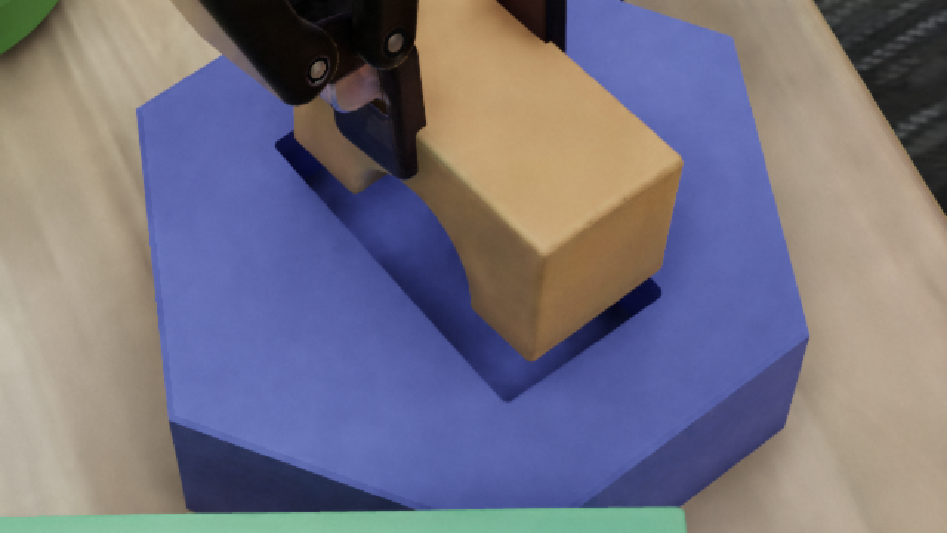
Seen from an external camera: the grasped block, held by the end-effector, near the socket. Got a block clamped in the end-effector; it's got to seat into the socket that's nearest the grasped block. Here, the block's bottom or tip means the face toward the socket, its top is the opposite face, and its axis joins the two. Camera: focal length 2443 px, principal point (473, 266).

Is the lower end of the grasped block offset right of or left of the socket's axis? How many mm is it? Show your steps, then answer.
Bottom at (474, 203), socket at (464, 217)
Gap along the axis ≈ 6.1 mm
Pushed straight in, it lands at (474, 218)
Its miss has a component of 9.7 px right
Scale that way ≈ 4.63 px/mm
Offset = 9.7 / 4.63 = 2.1 mm
Answer: Right, 2.1 mm
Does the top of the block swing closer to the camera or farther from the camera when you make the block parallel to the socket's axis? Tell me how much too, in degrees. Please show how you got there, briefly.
If it were straight, the block would be seen about 32° from end-on
It's seen about 36° from end-on
Its top leans 36 - 32 = 4° farther from the camera, so its bottom points closer to the camera
Answer: Closer, 4 degrees
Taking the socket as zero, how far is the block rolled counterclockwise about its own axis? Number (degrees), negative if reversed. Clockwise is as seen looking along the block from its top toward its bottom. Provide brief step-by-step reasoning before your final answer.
Across its bottom, its midline runs from (357, 95) to (598, 318)
Matched to the socket, that would run from (364, 90) to (590, 324)
So it's rolled about 3° counterclockwise
Answer: 3
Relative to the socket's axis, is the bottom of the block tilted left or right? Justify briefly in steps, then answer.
Bottom at (474, 203)
30 mm back along its center line: (483, 117)
If it were straight, that would be at (476, 125)
The difference has a component of 6.3 px right
At about 4.91 px/mm, that's 6.3 / 4.91 = 1.3 mm
Its top leans asin(1.3 / 30) = 2° that way, so its bottom points left
Answer: Left
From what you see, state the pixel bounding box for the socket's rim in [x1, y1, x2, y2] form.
[269, 44, 665, 406]
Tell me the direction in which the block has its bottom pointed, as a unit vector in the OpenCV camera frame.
[-0.06, 0.56, 0.82]
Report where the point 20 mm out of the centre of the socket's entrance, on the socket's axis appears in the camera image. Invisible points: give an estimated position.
(465, 167)
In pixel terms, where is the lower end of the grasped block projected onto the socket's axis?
(464, 202)
